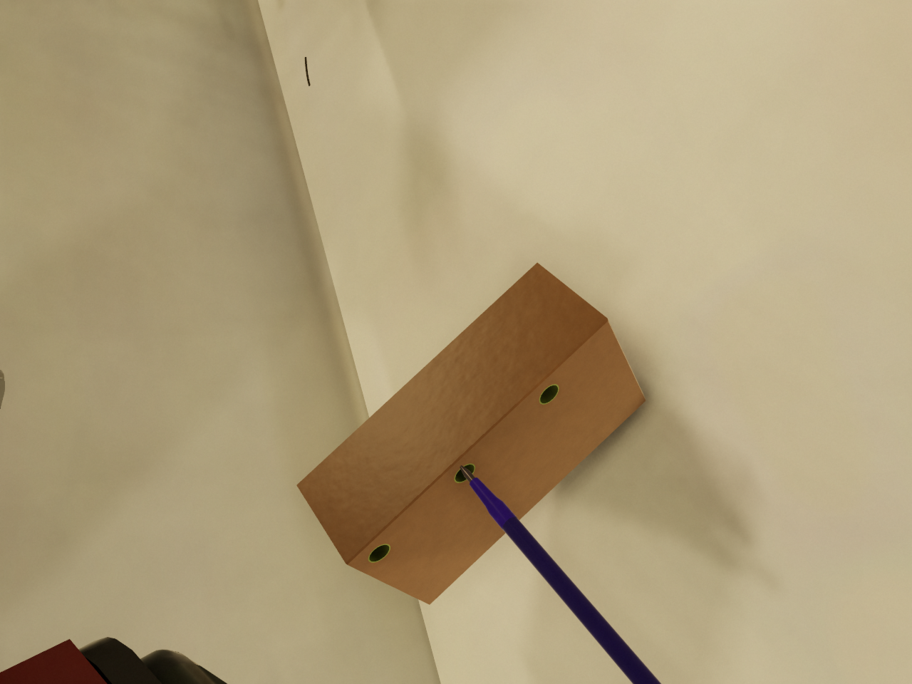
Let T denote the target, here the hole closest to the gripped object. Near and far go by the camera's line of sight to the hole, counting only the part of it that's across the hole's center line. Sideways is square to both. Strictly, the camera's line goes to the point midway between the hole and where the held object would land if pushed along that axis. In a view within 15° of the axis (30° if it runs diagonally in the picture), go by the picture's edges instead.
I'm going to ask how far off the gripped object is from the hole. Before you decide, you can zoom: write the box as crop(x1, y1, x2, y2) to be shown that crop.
crop(390, 430, 540, 580)
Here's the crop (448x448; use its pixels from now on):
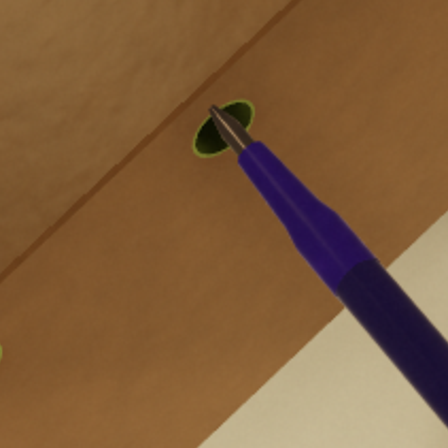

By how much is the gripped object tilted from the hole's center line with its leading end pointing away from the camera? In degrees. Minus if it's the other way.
1

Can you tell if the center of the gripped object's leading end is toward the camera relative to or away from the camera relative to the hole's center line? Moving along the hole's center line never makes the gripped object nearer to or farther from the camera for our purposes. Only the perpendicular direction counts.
Toward

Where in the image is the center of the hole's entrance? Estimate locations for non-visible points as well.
(223, 128)

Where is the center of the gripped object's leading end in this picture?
(212, 108)

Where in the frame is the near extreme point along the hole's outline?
(212, 115)

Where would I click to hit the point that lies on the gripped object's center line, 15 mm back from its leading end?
(322, 237)

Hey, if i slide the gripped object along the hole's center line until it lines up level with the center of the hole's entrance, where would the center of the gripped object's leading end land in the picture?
(188, 80)

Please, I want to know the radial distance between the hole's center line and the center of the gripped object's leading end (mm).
9 mm

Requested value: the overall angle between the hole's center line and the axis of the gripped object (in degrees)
1 degree
